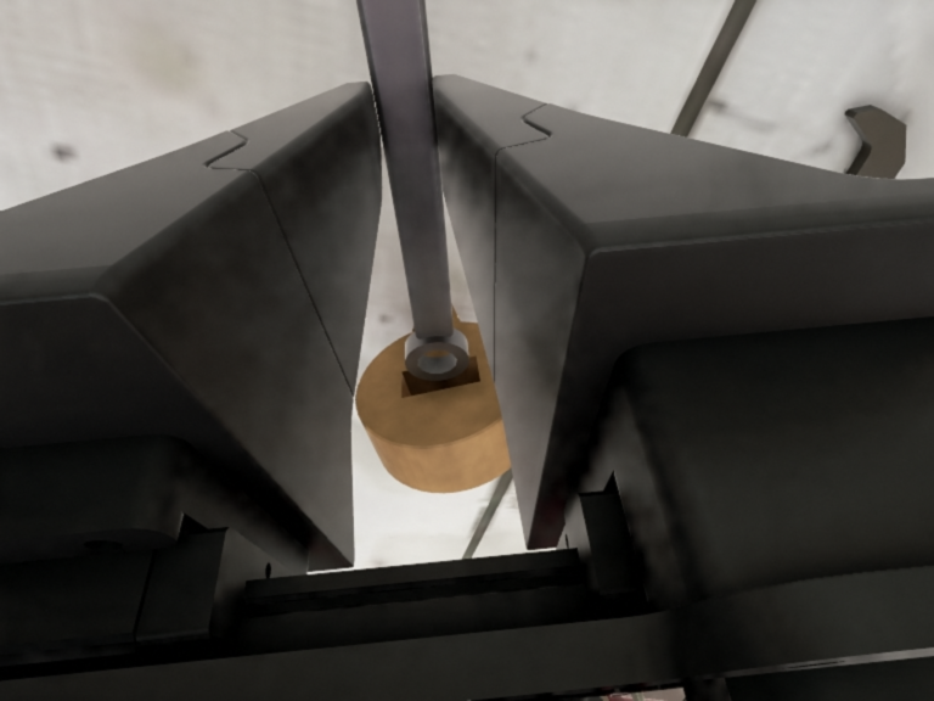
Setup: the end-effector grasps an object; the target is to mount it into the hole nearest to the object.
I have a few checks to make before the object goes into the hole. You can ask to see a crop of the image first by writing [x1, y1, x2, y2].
[280, 110, 560, 390]
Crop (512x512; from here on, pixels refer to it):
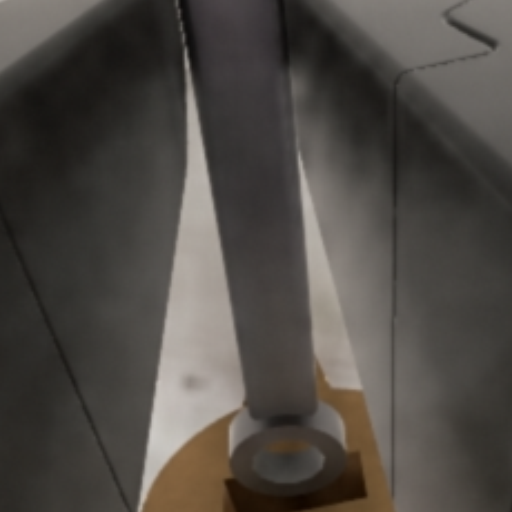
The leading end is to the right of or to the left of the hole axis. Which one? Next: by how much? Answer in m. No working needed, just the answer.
0.0002 m right
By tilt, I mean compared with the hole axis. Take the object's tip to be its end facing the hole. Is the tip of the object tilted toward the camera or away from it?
away
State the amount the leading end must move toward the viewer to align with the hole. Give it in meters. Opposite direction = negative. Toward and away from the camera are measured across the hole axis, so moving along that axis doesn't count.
-0.0001
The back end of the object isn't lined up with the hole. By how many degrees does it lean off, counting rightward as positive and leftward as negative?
+5°
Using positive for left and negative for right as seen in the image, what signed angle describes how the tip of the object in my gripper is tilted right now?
5°
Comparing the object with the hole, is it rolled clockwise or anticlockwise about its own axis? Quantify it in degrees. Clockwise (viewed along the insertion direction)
3° clockwise
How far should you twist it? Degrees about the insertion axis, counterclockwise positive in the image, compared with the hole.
+3
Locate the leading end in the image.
[291, 480]
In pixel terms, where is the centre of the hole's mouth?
[292, 488]
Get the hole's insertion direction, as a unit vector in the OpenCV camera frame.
[0.20, 0.74, 0.64]
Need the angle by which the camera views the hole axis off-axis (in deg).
48
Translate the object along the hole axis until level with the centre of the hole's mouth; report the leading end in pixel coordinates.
[294, 488]
